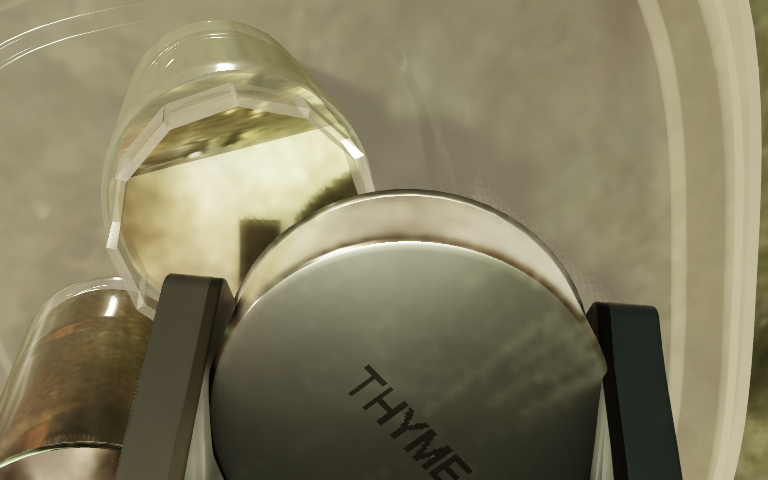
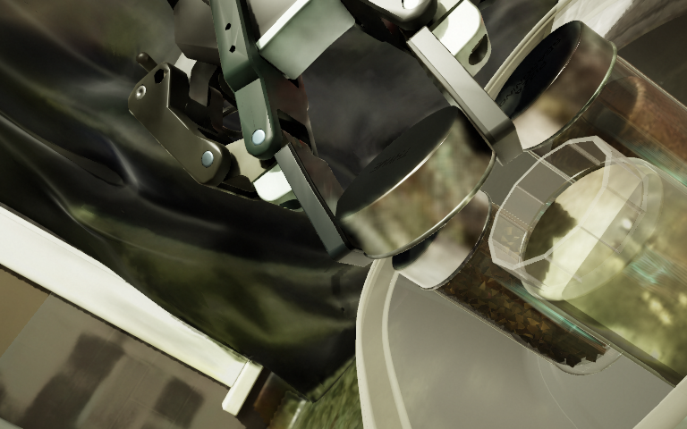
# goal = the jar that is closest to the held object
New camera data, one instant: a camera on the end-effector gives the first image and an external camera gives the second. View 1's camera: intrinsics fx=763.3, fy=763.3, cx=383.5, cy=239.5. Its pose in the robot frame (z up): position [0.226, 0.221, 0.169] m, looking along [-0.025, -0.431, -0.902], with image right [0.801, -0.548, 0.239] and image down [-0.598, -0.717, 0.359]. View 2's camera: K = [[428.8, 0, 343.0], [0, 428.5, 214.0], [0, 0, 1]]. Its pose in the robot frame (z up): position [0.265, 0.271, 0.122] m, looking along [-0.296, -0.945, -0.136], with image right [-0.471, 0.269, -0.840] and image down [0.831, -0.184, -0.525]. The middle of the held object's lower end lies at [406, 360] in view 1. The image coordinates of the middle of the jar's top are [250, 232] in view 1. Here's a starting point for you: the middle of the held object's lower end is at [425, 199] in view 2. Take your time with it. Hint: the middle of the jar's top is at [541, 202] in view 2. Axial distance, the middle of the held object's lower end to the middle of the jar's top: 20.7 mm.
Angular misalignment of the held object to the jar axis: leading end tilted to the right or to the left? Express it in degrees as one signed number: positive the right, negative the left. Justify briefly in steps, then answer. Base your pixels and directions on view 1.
Leading end at [406, 360]
10 mm back along its center line: [407, 405]
If it were straight, that would be at [430, 405]
The difference has a component of 21.2 px to the left
At about 8.95 px/mm, that's 21.2 / 8.95 = 2.4 mm
Its rear end leans asin(2.4 / 10) = 14° that way, so its leading end points to the right
=> 14

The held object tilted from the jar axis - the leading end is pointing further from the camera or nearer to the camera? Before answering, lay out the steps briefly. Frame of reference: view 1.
Leading end at [406, 360]
10 mm back along its center line: [407, 405]
If it were straight, that would be at [430, 405]
The difference has a component of 7.0 px nearer to the camera
At about 7.3 px/mm, that's 7.0 / 7.3 = 1.0 mm
Its rear end leans asin(1.0 / 10) = 6° that way, so its leading end points further from the camera
=> Further

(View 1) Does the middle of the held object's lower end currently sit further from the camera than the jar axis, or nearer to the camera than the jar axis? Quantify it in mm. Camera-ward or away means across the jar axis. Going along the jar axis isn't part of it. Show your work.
View 1: leading end at [406, 360], jar at [250, 232]
View 2: leading end at [425, 199], jar at [541, 202]
Let g be the gap along the axis, d the offset away from view 1's camera, and s the offset to the right in view 1
s ≈ 12.6 mm
In view 1 it looks 19.7 mm out along the axis: 0.36 g + 0.92 d - 0.15 s = 19.7
In view 2 it looks 23.5 mm out along the axis: 0.89 g + 0.44 d - 0.13 s = 23.5
Solving: g = 20.6 mm, d = 15.4 mm
=> Further, 15.4 mm
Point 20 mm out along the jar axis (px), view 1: [264, 293]
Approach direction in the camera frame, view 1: [-0.24, -0.36, 0.90]
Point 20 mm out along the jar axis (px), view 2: [476, 157]
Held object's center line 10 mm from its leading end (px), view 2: [401, 172]
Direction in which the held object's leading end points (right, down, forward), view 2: [0.68, 0.70, 0.22]
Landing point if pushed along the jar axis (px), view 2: [485, 238]
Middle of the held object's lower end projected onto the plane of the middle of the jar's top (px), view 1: [369, 290]

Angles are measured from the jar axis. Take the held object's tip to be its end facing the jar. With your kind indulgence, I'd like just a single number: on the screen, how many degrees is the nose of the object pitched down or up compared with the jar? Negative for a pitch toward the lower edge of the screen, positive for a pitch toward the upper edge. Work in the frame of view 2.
-15°

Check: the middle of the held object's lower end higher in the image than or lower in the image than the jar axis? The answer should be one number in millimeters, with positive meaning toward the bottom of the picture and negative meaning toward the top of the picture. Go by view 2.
15.6

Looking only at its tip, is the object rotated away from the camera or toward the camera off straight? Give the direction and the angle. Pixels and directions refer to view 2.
Away from the camera, 3°

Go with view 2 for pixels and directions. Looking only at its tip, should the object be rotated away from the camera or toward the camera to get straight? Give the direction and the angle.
Toward the camera, 3°
